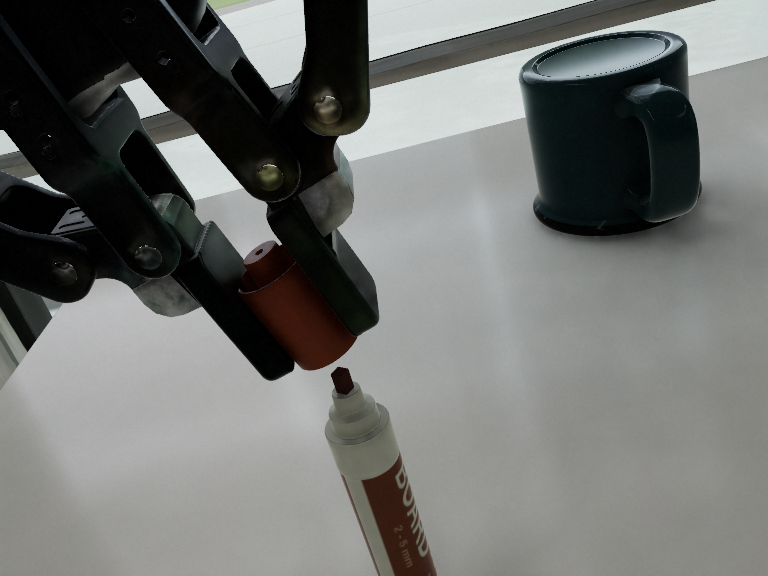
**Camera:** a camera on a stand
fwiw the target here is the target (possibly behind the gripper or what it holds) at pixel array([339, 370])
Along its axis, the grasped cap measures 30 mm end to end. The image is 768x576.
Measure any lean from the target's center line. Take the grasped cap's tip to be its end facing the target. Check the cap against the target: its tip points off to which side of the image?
Right

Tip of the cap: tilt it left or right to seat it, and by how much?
Left by 16°

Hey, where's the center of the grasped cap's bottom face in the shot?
x=329, y=344

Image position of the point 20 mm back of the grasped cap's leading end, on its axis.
x=283, y=285

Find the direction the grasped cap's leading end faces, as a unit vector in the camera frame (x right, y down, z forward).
[0.51, 0.74, 0.44]

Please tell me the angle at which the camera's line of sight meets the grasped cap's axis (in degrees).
63 degrees

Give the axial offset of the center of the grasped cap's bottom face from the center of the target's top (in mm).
8.5 mm

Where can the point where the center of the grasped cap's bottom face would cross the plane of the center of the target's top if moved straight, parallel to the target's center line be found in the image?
x=338, y=371

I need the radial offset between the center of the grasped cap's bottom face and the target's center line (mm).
0.4 mm
